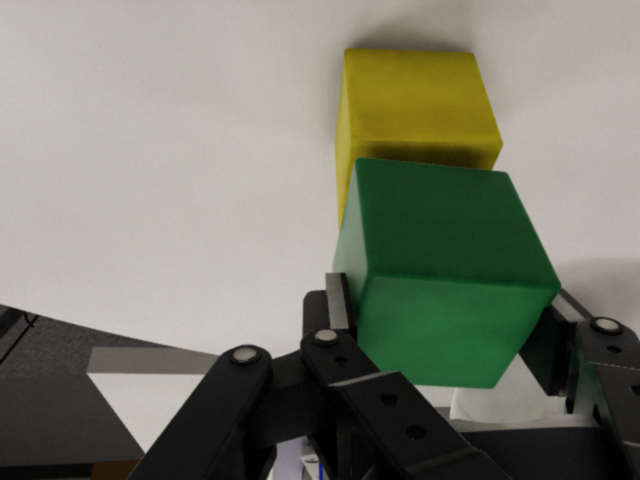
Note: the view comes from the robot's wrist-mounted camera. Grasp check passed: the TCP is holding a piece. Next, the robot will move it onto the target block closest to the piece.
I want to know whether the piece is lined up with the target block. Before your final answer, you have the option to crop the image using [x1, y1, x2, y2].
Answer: [280, 50, 640, 410]
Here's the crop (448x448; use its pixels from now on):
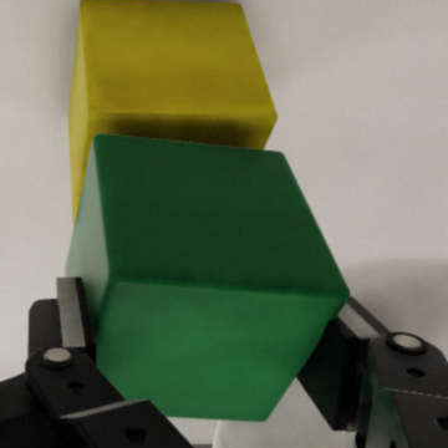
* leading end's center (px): (165,213)
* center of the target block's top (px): (166,179)
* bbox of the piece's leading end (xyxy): [63, 129, 285, 280]
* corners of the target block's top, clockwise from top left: (88,111), (281,117), (228,233), (72,230)
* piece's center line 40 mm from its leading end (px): (192,326)
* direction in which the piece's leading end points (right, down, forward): [-0.02, -0.68, 0.73]
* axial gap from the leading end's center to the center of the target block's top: 9.4 mm
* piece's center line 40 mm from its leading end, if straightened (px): (186,343)
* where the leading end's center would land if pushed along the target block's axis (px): (161,187)
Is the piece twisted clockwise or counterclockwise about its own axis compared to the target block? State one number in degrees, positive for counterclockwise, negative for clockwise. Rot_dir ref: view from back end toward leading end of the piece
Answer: -5
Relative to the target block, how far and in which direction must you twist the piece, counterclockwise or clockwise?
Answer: Twist it 5° counterclockwise.
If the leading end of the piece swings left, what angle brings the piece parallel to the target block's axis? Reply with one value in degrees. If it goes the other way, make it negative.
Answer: -3
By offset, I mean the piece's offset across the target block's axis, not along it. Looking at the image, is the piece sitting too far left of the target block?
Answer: Yes
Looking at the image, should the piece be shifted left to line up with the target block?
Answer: No
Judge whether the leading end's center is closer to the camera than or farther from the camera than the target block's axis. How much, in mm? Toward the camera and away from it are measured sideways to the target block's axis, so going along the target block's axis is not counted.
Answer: farther, 3.1 mm
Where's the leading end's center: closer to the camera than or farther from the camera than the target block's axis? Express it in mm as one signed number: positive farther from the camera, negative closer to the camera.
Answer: 3.1
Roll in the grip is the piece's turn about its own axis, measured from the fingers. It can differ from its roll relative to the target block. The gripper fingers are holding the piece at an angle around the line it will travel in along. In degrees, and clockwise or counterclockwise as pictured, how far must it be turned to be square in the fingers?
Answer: 9 degrees, counterclockwise
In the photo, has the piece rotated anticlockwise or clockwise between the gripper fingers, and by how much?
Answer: It has rotated 9° clockwise between the fingers.
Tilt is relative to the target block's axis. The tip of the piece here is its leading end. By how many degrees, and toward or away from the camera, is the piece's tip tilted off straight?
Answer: 10 degrees, away from the camera.
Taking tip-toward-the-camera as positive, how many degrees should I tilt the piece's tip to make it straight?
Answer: 10 degrees
